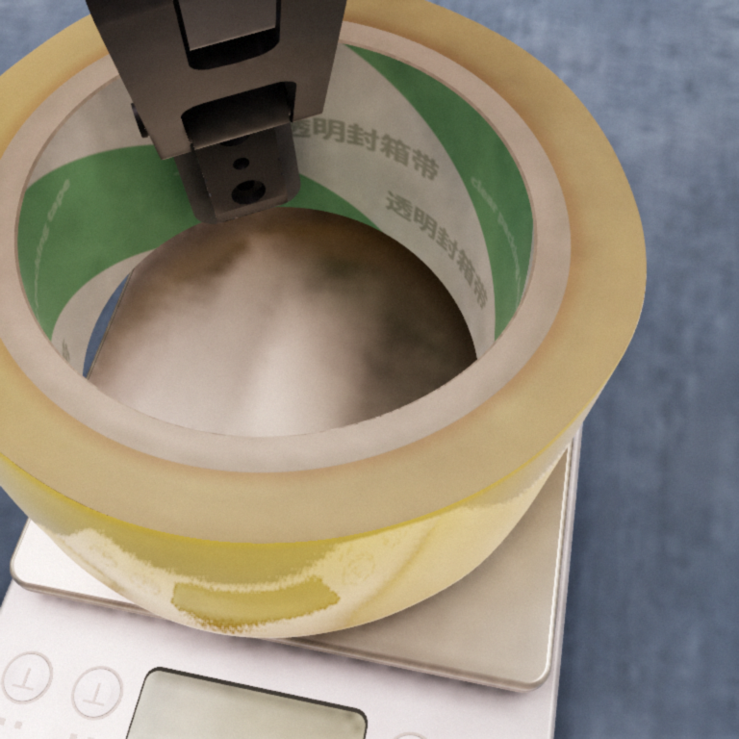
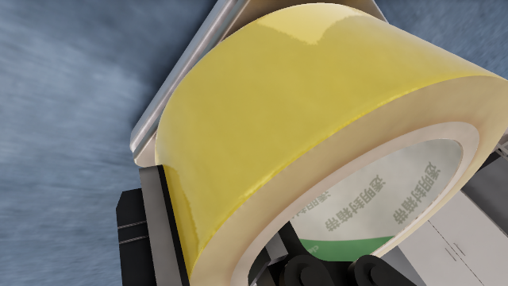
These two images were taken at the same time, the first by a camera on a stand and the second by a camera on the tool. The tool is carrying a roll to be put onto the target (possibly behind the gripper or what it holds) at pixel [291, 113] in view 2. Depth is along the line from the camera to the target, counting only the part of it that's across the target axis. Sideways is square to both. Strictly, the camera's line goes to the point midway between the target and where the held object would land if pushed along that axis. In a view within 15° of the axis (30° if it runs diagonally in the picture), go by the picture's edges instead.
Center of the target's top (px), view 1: (326, 394)
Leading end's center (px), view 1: (289, 362)
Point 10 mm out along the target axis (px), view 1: (323, 370)
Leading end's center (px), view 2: (286, 137)
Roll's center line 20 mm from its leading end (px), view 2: (311, 169)
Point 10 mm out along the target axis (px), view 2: (301, 128)
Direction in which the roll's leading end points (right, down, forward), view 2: [-0.40, -0.64, 0.66]
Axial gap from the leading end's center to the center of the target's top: 8.6 mm
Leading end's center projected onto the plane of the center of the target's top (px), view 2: (278, 124)
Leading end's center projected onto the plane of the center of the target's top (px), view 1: (293, 383)
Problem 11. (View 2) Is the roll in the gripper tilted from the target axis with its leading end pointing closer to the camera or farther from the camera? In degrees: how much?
3 deg farther
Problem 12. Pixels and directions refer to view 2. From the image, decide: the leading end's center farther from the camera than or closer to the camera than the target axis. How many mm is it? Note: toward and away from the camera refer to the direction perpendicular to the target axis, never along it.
1.2 mm farther
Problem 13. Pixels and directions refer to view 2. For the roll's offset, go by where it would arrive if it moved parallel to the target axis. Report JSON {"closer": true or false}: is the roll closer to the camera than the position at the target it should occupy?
{"closer": false}
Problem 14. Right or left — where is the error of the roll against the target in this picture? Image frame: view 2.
Left
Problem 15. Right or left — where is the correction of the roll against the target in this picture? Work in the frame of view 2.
Right
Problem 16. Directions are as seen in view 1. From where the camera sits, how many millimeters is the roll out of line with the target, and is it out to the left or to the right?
6.3 mm, to the left
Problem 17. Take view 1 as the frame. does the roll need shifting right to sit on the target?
yes
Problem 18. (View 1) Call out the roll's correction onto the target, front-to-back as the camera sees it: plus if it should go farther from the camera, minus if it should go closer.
-4.0 mm
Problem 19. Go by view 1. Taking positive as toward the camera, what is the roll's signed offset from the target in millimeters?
-4.0 mm
